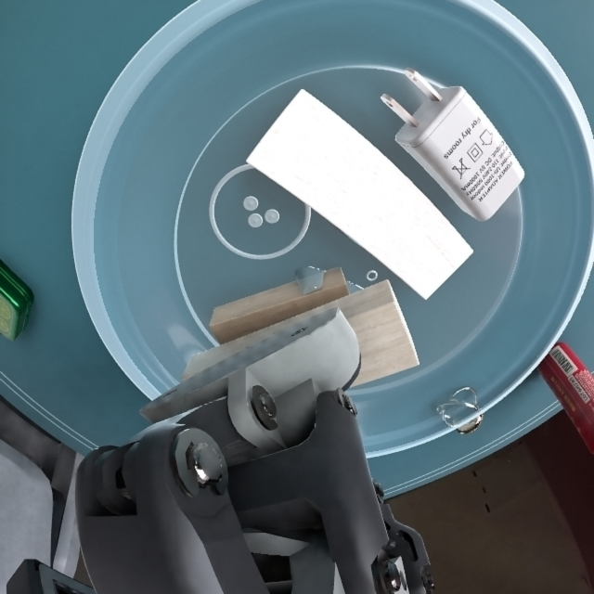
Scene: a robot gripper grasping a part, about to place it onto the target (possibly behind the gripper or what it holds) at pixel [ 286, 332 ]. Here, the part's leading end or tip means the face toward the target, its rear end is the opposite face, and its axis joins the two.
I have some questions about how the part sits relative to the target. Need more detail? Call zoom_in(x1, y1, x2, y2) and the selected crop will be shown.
zoom_in(100, 210, 460, 570)
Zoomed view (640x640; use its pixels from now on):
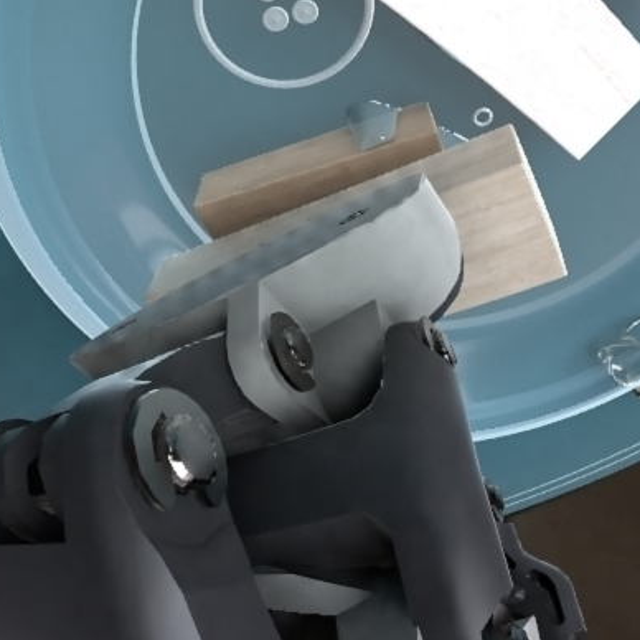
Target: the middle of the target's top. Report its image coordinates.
[330, 218]
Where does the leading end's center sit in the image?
[344, 250]
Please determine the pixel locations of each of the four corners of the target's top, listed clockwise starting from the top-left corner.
[189, 206], [438, 127], [466, 226], [244, 288]
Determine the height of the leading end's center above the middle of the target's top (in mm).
8.4 mm
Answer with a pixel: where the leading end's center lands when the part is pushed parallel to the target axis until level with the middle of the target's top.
[343, 226]
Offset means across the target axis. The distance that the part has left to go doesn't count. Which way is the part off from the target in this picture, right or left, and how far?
Right, 2.9 mm
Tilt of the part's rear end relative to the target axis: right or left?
left
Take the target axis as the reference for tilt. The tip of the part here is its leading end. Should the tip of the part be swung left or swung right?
It should be swung left.
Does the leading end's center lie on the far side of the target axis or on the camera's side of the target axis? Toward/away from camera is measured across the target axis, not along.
far side
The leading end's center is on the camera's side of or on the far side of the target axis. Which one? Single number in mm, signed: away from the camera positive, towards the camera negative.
2.7
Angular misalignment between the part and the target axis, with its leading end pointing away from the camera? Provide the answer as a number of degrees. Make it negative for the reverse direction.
1.2
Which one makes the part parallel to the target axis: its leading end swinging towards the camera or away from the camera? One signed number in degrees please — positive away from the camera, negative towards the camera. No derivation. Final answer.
-1.2
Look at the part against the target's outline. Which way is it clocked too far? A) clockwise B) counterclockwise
B
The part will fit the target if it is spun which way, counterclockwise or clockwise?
clockwise
